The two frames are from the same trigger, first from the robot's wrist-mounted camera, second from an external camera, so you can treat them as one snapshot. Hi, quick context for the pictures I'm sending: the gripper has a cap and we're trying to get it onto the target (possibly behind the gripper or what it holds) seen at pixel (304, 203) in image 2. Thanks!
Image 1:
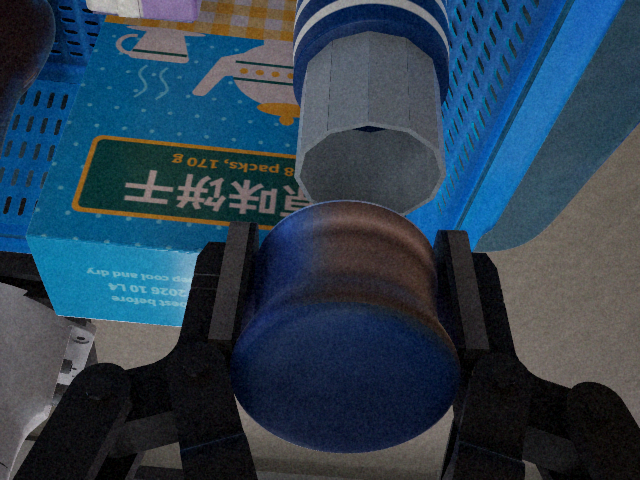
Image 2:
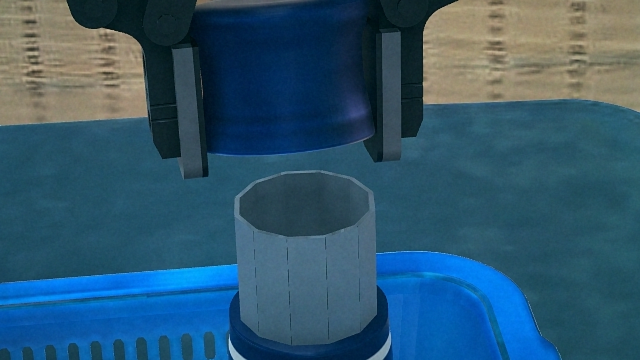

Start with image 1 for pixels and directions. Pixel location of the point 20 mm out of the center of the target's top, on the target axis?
x=369, y=236
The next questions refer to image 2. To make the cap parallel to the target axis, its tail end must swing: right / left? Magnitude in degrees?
3° right
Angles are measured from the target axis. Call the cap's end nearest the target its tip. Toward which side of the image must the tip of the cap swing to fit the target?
Left
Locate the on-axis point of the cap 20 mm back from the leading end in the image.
x=281, y=66
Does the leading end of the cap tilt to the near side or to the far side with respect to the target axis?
near side
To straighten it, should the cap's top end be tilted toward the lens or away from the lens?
Toward the lens, 18 degrees.
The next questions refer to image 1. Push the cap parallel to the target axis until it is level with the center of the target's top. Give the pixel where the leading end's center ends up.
x=348, y=197
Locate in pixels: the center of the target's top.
x=369, y=175
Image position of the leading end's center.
x=345, y=275
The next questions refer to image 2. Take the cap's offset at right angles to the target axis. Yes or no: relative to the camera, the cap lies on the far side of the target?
No
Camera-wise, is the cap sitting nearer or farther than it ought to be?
nearer
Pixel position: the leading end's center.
x=288, y=139
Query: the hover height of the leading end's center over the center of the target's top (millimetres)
25.7
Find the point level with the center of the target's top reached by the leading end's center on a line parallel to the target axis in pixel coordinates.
x=292, y=222
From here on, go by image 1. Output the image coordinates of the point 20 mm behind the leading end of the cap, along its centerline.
x=344, y=330
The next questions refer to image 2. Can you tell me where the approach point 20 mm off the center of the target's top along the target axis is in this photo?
x=302, y=140
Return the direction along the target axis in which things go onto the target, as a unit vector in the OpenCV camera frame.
[0.03, 0.88, 0.47]
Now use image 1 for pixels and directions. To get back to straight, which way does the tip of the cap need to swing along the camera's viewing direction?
Toward the camera
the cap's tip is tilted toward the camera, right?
no
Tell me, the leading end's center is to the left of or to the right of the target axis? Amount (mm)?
5.9 mm left
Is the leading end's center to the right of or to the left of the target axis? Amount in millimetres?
5.9 mm left
